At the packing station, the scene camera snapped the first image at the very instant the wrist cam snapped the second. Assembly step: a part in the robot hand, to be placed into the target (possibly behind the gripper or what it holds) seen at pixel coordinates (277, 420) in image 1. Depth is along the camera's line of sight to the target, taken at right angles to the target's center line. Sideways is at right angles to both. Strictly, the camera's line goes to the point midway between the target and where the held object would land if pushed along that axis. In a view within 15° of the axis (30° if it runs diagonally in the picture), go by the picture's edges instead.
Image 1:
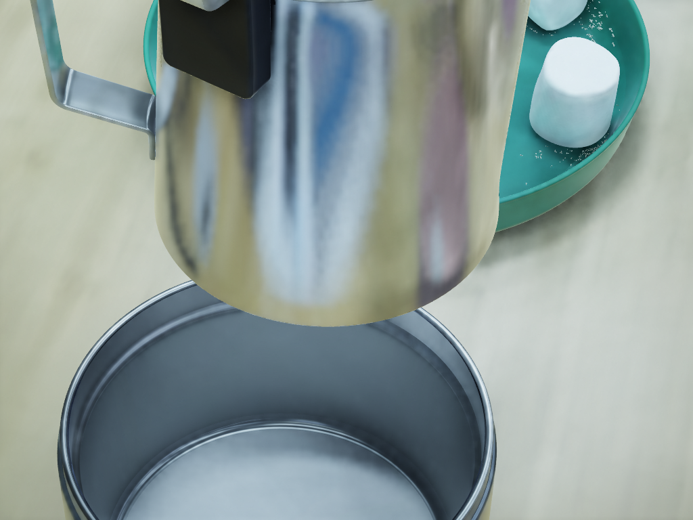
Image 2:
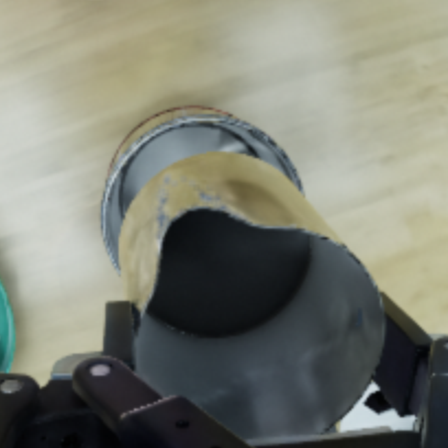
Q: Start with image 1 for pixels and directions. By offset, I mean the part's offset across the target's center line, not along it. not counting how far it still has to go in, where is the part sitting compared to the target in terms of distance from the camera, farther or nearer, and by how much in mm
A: nearer, 1.0 mm
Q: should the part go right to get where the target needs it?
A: no
